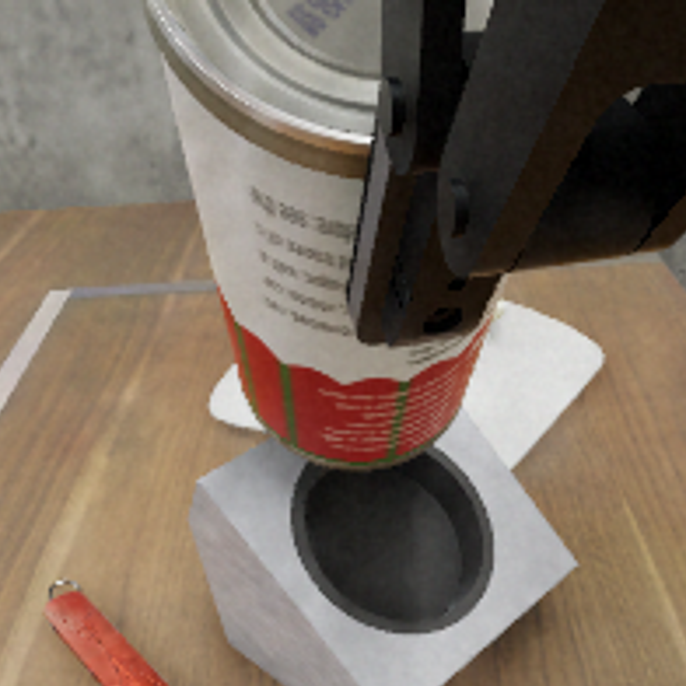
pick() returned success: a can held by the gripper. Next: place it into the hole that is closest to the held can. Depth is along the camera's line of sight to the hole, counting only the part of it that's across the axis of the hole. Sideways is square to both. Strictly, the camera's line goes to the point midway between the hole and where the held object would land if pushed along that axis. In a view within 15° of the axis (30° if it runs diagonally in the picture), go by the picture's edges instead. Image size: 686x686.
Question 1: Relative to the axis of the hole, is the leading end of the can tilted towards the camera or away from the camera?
Away

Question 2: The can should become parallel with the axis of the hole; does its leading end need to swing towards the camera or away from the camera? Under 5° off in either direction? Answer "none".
Towards

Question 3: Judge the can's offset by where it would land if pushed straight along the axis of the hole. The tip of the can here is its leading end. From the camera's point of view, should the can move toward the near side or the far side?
Toward the near side.

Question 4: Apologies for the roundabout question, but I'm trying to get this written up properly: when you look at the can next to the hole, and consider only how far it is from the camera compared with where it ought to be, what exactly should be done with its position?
Move it closer to the camera

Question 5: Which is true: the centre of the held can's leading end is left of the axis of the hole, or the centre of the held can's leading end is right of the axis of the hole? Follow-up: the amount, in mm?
Left, 41 mm

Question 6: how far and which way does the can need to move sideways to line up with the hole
41 mm right

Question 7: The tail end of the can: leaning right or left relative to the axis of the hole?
Left

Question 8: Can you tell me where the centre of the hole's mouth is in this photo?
x=398, y=529

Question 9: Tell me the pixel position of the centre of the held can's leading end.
x=354, y=360

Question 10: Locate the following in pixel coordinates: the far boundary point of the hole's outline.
x=441, y=463

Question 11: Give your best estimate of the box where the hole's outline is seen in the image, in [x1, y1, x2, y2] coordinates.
[305, 440, 483, 621]

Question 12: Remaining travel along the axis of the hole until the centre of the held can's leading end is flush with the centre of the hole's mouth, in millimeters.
43 mm

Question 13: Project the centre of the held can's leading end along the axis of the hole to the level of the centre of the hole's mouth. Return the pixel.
x=312, y=441

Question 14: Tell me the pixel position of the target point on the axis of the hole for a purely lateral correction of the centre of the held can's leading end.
x=455, y=469
